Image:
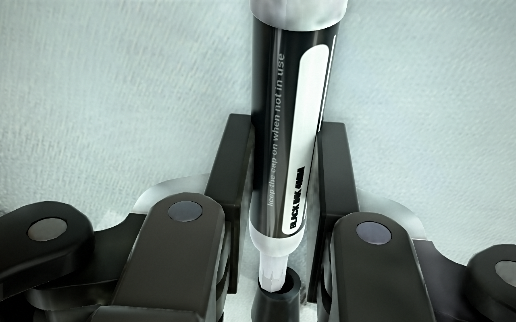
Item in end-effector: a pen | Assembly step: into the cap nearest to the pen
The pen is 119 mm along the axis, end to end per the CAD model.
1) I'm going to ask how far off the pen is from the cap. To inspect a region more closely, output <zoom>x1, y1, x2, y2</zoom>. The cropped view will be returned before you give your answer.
<zoom>220, 200, 340, 320</zoom>
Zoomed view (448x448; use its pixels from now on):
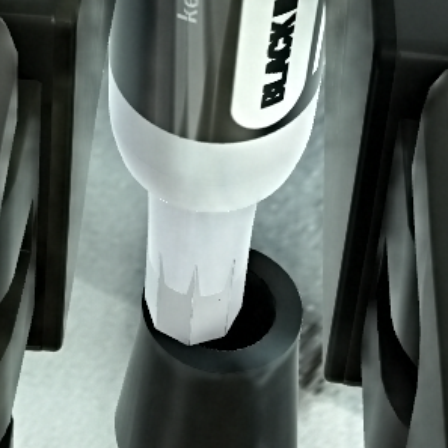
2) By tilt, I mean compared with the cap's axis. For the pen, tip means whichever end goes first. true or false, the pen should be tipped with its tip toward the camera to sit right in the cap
true
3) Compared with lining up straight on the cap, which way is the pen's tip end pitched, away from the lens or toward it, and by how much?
Away from the lens, 9°
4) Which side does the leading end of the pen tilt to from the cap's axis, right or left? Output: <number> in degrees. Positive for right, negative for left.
0
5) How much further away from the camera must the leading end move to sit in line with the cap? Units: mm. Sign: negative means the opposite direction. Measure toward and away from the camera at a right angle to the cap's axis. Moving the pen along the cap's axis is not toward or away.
1
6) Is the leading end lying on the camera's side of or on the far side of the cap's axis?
Camera's side
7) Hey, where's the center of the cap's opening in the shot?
(222, 304)
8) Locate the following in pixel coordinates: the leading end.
(193, 300)
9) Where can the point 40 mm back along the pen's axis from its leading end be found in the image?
(217, 40)
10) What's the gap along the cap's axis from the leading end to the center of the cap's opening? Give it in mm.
1 mm
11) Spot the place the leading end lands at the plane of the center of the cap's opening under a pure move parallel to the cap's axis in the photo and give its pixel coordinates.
(192, 310)
